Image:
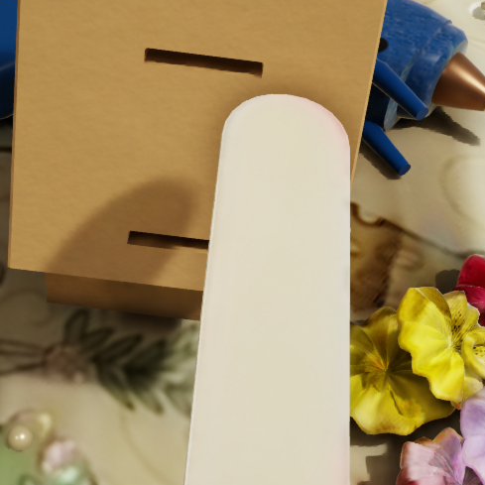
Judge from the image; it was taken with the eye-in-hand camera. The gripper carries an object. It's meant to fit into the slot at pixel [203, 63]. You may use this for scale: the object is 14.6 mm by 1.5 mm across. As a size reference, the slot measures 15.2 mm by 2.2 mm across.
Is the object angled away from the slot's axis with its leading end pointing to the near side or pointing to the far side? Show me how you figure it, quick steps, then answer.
If it were straight, the object would be seen about 21° from end-on
It's seen about 47° from end-on
Its rear end leans 47 - 21 = 26° to the far side, so its leading end points to the near side
Answer: Near side
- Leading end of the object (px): x=288, y=98
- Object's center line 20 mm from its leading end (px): x=279, y=238
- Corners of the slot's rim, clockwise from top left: x=144, y=47, x=264, y=62, x=261, y=78, x=143, y=63
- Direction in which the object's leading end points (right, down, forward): [0.08, -0.75, 0.65]
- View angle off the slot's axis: 19°
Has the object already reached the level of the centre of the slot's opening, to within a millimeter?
No
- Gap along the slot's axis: 10.8 mm
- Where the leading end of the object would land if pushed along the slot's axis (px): x=286, y=67
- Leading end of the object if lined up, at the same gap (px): x=198, y=93
